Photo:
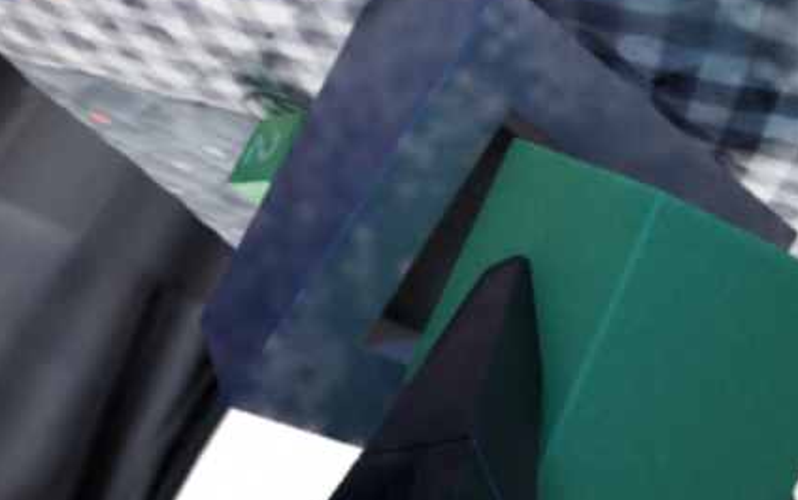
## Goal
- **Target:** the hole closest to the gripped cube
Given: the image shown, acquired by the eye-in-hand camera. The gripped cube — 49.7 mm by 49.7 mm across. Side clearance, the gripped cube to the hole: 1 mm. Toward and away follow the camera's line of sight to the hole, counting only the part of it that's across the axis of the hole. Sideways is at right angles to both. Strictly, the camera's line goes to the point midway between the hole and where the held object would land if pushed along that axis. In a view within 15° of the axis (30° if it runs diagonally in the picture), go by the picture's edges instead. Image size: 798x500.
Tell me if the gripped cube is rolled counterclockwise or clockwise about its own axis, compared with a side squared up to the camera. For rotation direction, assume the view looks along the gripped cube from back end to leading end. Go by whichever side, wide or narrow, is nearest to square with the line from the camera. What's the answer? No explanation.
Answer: counterclockwise

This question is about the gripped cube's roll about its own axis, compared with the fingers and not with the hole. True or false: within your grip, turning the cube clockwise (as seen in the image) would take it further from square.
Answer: False

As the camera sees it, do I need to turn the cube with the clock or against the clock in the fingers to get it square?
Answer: with

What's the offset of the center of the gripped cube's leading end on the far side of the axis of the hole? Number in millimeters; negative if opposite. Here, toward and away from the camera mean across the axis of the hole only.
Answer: 5

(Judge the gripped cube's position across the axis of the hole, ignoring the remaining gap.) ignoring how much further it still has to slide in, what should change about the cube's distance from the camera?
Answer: make it closer

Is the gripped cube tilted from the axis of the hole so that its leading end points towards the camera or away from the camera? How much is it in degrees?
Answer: 5 degrees away

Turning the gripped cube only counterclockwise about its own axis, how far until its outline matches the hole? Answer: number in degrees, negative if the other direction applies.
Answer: -8

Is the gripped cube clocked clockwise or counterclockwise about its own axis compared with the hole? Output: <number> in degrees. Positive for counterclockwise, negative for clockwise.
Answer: 8
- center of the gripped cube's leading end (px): (562, 294)
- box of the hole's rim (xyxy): [360, 107, 672, 426]
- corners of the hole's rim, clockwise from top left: (511, 107), (672, 225), (556, 426), (360, 346)
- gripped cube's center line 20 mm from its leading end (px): (612, 330)
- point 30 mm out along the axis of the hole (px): (619, 337)
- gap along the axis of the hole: 4 mm
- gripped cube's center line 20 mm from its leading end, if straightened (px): (618, 333)
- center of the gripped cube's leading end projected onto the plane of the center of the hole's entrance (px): (551, 286)
